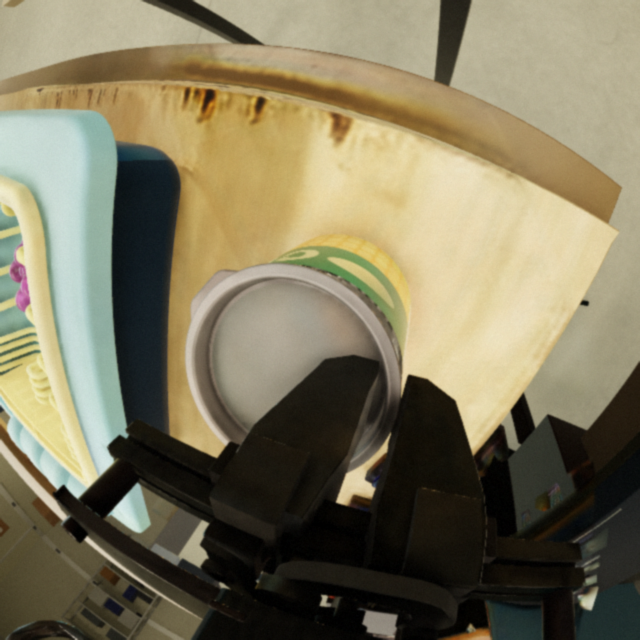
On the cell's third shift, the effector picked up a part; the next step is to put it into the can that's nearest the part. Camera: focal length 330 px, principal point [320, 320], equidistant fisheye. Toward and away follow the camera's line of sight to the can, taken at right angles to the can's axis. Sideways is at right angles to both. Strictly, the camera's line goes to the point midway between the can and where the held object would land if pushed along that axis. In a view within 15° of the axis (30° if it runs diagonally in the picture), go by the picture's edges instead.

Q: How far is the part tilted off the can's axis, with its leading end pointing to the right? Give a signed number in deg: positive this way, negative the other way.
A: 5
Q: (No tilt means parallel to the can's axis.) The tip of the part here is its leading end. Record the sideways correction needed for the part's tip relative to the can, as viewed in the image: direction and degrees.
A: Left, 5°
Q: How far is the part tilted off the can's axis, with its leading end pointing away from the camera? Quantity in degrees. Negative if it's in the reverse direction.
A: 10
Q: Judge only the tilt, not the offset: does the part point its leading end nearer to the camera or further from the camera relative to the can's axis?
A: further
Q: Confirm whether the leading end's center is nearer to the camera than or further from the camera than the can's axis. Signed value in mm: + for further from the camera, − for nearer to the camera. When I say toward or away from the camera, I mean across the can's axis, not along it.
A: -2.5
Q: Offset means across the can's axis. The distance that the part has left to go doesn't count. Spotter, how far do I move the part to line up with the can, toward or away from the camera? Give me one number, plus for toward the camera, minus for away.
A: -2.5 mm
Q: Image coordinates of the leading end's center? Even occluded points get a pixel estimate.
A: [291, 374]
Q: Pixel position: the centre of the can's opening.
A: [302, 360]
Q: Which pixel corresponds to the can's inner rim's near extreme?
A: [352, 285]
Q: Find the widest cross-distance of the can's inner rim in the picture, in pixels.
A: 189 px
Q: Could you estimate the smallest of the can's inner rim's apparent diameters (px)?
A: 152 px
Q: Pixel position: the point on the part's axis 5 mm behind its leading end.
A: [285, 381]
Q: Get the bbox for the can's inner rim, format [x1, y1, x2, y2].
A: [221, 267, 398, 431]
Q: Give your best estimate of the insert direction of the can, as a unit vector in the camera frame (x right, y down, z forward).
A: [0.29, -0.41, 0.87]
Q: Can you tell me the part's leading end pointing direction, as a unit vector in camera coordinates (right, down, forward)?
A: [0.29, -0.23, 0.93]
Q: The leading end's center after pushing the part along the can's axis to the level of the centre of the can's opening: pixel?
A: [304, 354]
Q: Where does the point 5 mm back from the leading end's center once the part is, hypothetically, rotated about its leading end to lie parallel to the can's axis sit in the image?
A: [285, 383]
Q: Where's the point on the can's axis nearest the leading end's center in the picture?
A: [288, 380]
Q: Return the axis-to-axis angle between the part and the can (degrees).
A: 11°
